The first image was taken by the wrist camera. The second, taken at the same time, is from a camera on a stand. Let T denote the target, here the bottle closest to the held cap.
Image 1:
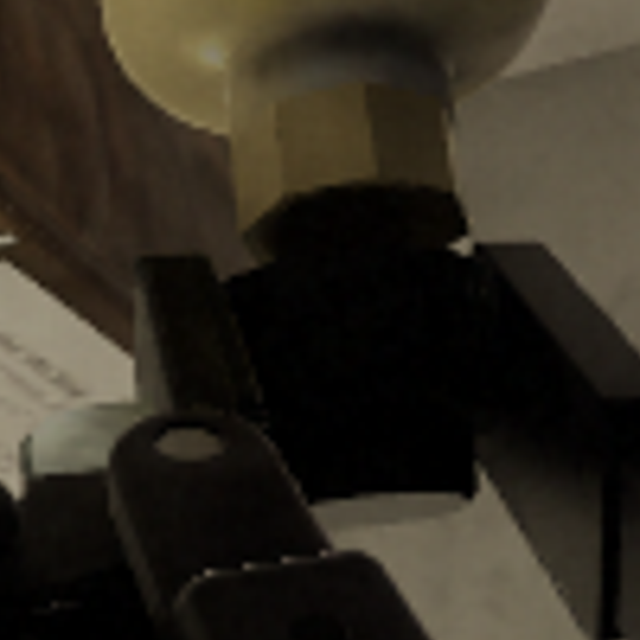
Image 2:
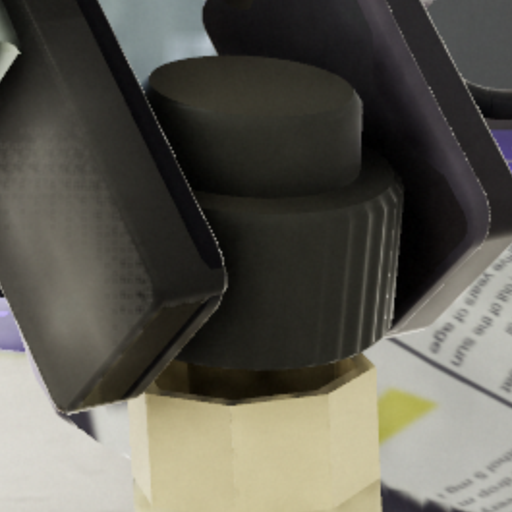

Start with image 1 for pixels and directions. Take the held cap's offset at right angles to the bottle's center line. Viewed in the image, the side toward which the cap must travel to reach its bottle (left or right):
Right
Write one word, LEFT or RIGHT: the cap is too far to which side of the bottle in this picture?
LEFT
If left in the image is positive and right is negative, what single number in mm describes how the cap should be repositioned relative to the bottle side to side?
-1.7 mm
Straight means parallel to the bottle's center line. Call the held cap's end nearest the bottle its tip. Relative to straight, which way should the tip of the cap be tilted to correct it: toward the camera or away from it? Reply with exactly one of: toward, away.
away
